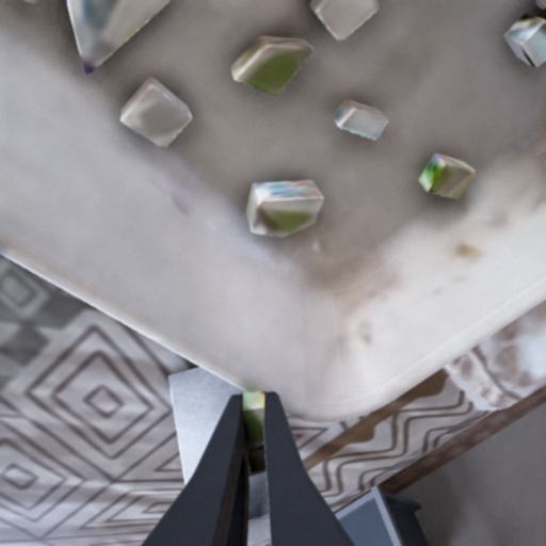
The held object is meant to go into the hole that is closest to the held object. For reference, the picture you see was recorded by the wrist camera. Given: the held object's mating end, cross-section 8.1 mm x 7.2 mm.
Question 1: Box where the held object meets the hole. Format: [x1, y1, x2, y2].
[170, 370, 320, 520]
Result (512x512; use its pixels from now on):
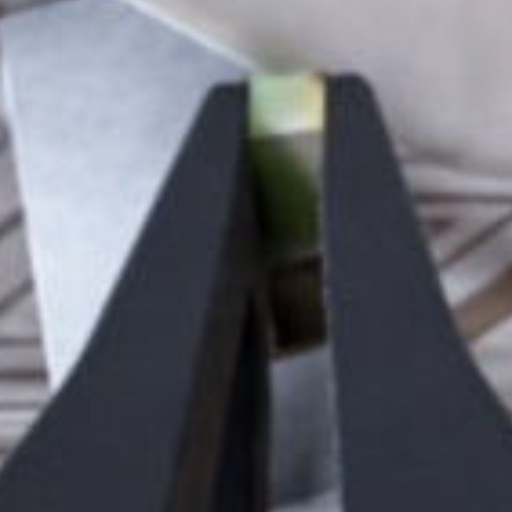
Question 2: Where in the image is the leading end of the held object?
(300, 230)
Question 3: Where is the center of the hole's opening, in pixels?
(313, 280)
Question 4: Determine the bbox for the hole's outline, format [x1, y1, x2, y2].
[249, 214, 381, 351]
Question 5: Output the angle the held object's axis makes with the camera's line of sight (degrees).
51
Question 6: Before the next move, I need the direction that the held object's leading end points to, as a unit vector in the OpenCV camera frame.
[0.10, 0.93, 0.36]
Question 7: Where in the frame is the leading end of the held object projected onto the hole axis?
(296, 198)
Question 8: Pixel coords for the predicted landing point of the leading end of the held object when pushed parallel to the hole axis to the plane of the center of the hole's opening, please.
(317, 311)
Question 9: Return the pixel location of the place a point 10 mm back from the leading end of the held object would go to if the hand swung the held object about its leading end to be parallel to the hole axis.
(285, 163)
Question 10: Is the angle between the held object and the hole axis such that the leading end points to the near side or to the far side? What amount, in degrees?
22° to the near side
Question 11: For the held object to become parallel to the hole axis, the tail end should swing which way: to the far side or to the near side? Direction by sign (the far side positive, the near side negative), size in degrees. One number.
-22
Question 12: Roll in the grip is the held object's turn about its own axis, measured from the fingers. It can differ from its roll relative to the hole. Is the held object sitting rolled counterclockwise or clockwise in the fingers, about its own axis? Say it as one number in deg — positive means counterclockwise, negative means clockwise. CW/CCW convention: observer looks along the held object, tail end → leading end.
7
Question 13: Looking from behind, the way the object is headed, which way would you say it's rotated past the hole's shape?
Clockwise.
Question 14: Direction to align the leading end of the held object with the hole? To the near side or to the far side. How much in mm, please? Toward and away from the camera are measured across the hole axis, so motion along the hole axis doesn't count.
2.8 mm to the far side
